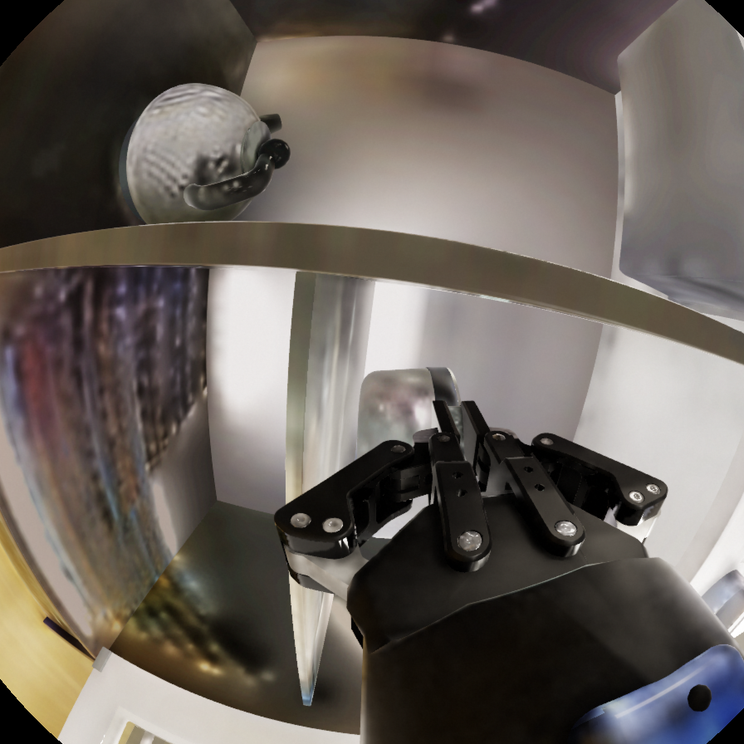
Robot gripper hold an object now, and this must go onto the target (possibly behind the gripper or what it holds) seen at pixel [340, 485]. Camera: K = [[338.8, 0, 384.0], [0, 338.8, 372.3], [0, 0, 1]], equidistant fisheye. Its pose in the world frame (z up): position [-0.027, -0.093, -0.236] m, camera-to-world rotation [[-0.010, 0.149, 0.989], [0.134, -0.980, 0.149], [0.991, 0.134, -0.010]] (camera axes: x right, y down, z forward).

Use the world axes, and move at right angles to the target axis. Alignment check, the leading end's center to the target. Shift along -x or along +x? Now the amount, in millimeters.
Hard to tell from this view: somewhere between 2 mm +x and 17 mm +x. A closer look or another angle would help.
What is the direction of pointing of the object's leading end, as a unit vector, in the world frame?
[0.02, -0.14, -0.99]
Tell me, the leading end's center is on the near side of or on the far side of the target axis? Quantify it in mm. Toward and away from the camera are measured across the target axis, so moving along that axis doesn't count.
Hard to tell from this view: probably between 26 mm to the near side and 4 mm to the far side. A closer look or another angle would help.
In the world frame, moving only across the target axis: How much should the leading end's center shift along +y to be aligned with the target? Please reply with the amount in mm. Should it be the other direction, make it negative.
-27
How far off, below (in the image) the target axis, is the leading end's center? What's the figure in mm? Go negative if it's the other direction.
-25
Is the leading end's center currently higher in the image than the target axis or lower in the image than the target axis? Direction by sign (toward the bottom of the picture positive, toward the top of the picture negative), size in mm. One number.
-25
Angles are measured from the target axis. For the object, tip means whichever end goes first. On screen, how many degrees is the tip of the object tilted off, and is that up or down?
8°, down
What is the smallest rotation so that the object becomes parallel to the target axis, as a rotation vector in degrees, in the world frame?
[8, 1, 0]
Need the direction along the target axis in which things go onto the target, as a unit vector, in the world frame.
[0.00, 0.00, -1.00]
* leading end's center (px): (362, 454)
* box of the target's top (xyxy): [310, 270, 375, 707]
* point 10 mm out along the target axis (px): (354, 487)
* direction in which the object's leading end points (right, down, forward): [-1.00, 0.00, 0.01]
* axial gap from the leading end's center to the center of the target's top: 13 mm
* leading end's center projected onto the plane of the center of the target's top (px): (344, 451)
